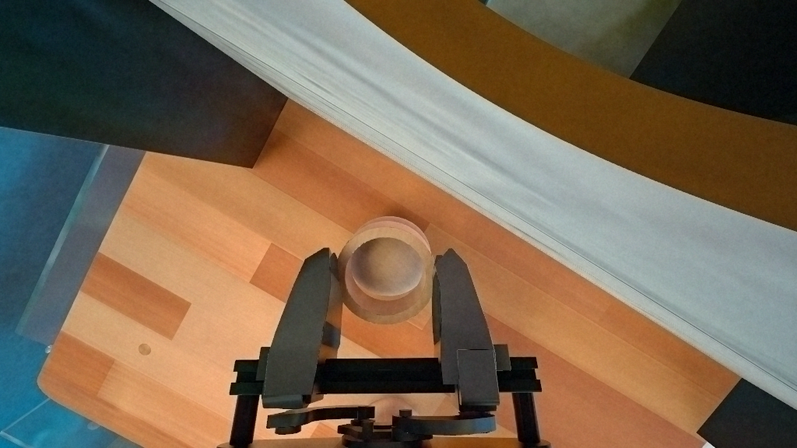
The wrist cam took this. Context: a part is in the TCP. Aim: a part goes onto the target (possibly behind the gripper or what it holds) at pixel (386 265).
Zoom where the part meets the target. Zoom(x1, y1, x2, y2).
zoom(320, 180, 450, 310)
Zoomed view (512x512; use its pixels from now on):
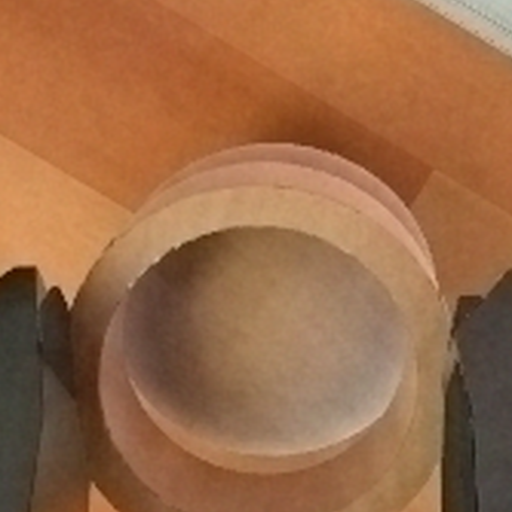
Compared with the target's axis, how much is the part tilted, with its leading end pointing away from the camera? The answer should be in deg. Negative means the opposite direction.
0
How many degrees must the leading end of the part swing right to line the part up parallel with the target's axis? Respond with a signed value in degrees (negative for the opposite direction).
0
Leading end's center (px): (264, 339)
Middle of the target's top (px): (262, 338)
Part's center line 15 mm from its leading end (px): (258, 380)
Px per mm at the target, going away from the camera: 8.4
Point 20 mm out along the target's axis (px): (253, 392)
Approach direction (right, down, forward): [0.01, -0.15, 0.99]
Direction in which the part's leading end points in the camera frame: [0.01, -0.15, 0.99]
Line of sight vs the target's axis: 16 deg
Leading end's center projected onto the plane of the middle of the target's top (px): (265, 336)
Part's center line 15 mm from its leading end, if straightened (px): (258, 379)
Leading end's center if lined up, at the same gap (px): (262, 340)
